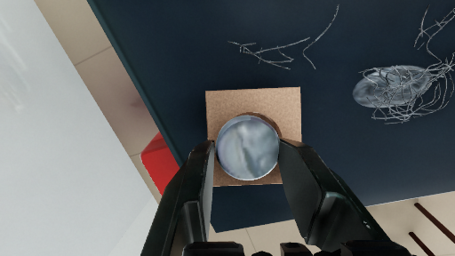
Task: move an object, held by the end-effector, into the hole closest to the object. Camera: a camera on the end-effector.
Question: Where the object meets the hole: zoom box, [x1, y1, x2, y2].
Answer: [170, 70, 310, 210]
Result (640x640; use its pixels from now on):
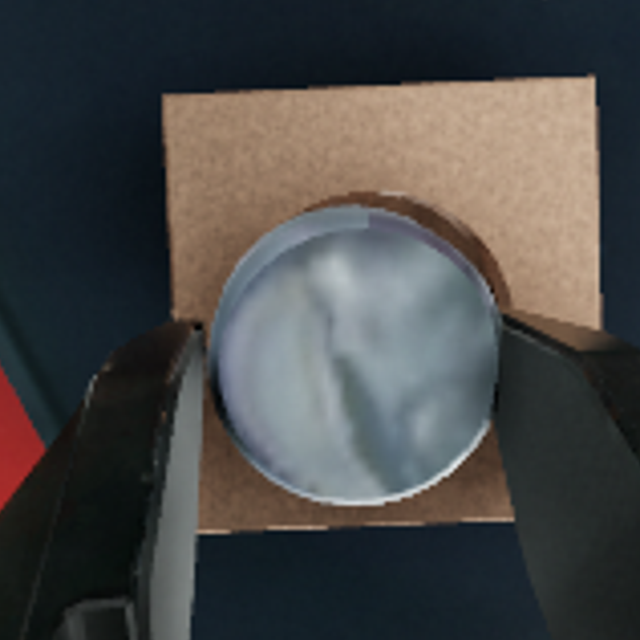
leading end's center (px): (347, 339)
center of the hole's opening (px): (374, 332)
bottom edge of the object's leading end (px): (345, 466)
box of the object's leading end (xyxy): [214, 206, 481, 465]
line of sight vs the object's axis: 16°
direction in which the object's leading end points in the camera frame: [0.00, -0.17, 0.99]
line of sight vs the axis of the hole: 11°
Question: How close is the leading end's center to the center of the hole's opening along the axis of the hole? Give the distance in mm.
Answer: Unclear from nearly end-on: roughly 0 to 12 mm. A side view would help.
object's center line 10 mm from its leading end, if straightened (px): (355, 350)
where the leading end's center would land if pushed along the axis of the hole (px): (344, 334)
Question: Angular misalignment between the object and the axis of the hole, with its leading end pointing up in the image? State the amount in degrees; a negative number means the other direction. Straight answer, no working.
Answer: 7
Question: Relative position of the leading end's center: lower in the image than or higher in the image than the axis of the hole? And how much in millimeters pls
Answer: 0 mm
